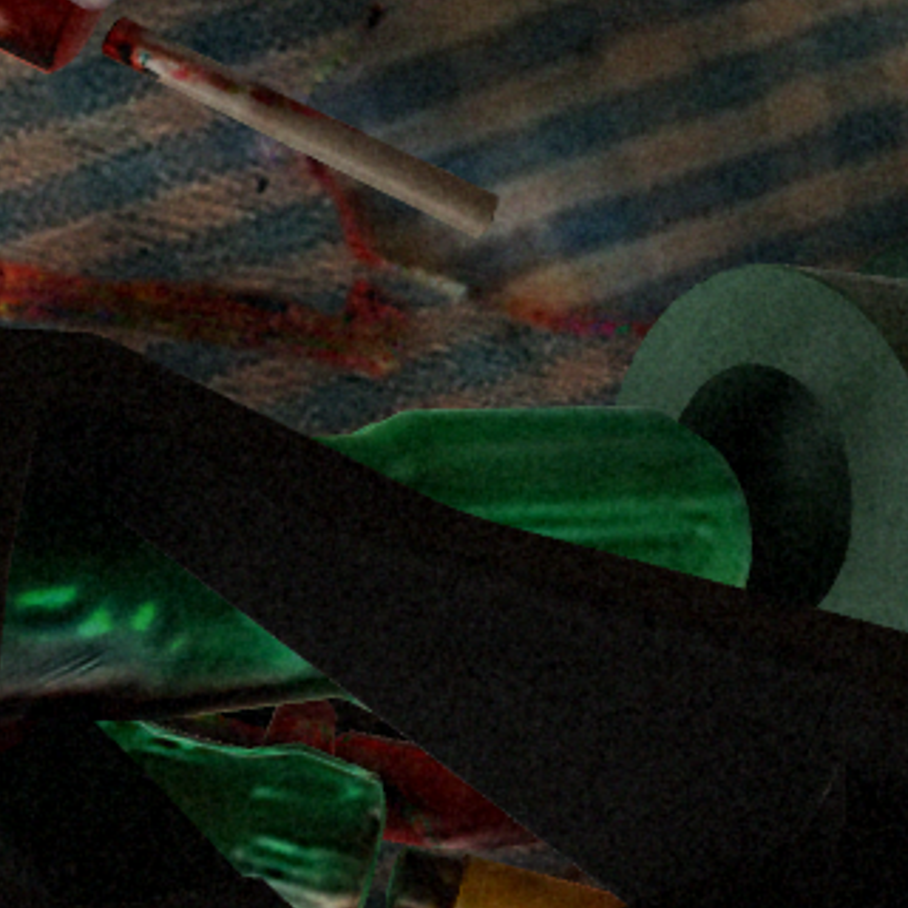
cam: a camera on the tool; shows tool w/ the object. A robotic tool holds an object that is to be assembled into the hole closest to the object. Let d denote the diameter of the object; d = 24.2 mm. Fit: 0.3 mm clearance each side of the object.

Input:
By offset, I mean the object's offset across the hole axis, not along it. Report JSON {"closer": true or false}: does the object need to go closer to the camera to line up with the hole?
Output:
{"closer": true}

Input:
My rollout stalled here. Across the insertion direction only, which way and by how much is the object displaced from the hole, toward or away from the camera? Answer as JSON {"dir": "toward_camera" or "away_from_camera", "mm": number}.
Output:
{"dir": "away_from_camera", "mm": 4.7}

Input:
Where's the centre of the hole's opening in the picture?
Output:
[752, 492]

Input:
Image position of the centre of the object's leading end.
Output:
[691, 531]

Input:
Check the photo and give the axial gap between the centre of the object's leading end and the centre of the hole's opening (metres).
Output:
0.0044 m

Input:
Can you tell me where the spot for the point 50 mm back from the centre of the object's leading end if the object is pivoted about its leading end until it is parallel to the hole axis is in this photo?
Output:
[209, 572]

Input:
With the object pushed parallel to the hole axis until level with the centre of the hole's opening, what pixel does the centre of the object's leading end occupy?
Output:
[721, 528]

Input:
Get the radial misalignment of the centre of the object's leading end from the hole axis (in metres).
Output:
0.0057 m
